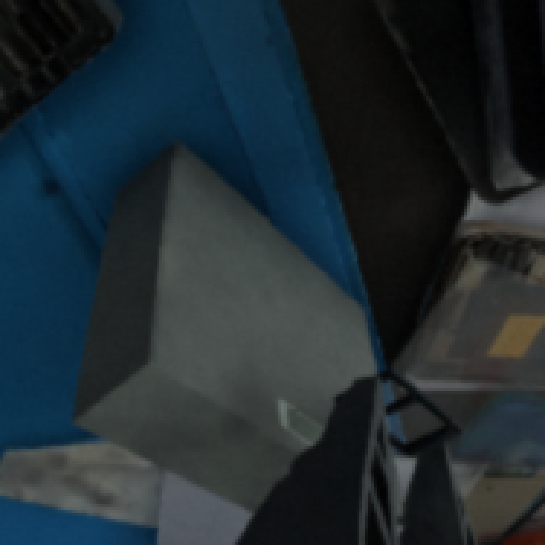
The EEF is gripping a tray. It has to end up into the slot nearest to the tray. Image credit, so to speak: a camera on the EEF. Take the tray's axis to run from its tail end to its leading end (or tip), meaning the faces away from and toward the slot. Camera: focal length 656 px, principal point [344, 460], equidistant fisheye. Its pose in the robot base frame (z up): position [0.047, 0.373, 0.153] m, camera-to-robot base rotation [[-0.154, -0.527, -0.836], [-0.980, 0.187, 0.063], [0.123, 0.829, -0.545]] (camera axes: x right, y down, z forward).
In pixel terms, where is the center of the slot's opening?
[337, 449]
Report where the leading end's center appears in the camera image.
[372, 430]
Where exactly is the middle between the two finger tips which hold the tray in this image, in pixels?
[404, 413]
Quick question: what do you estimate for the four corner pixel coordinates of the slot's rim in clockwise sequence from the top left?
[286, 404], [377, 467], [381, 489], [288, 428]
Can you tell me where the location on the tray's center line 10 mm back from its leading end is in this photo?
[413, 411]
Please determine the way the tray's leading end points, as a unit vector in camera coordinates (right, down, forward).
[-0.81, 0.38, 0.44]
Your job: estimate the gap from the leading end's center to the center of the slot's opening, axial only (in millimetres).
12.8 mm
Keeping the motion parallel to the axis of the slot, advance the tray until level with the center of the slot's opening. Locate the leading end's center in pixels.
[323, 455]
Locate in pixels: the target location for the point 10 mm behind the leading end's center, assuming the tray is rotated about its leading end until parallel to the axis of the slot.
[412, 410]
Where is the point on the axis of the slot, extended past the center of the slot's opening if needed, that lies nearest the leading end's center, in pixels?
[384, 425]
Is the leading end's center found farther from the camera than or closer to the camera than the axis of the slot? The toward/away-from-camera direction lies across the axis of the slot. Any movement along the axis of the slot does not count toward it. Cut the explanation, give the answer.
Closer
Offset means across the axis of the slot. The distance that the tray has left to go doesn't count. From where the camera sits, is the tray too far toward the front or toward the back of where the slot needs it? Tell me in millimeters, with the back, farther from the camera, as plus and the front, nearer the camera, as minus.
-7.5 mm
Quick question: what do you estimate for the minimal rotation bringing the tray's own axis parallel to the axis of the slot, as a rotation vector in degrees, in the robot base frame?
[1, 1, 1]
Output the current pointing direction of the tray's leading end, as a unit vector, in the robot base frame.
[-0.44, 0.90, -0.02]
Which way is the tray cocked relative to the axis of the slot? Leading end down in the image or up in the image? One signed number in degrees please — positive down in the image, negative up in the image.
-2
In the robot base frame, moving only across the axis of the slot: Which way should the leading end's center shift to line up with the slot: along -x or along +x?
-x
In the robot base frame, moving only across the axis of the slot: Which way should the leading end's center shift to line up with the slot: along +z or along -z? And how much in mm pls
-z, 4.5 mm
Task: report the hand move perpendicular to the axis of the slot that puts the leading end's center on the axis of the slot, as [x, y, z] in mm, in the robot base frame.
[-5.3, -2.7, -4.5]
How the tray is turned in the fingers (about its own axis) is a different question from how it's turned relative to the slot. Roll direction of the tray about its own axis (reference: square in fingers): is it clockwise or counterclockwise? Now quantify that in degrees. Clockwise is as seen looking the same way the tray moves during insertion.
Counterclockwise, 1°
